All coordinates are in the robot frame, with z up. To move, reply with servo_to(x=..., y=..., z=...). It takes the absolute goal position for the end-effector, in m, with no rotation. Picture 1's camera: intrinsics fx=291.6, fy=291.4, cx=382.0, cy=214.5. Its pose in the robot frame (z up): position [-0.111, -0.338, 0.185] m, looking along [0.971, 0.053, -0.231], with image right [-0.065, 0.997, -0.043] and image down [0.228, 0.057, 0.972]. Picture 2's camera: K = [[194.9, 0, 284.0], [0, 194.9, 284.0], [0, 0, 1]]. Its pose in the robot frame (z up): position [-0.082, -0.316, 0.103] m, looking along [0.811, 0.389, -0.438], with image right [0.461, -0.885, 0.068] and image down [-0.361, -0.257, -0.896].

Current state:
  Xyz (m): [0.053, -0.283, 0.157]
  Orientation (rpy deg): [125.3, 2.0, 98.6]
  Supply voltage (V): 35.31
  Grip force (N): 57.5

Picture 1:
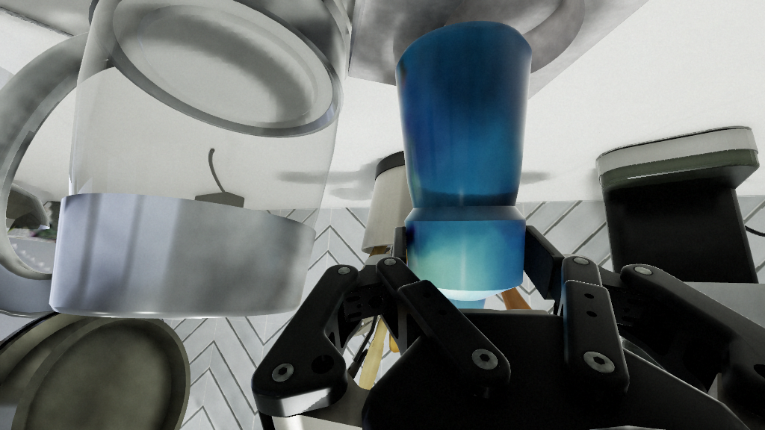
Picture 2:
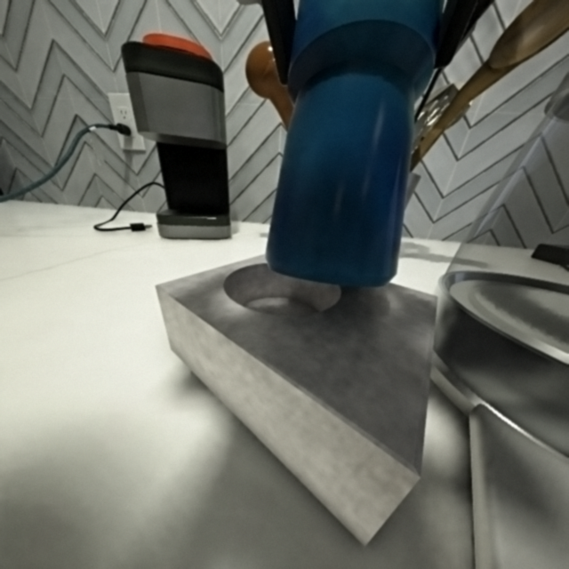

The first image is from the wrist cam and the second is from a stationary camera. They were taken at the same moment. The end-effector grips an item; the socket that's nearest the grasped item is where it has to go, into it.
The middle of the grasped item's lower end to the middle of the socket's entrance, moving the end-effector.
servo_to(x=0.048, y=-0.258, z=0.146)
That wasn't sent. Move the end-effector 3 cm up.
servo_to(x=0.053, y=-0.283, z=0.187)
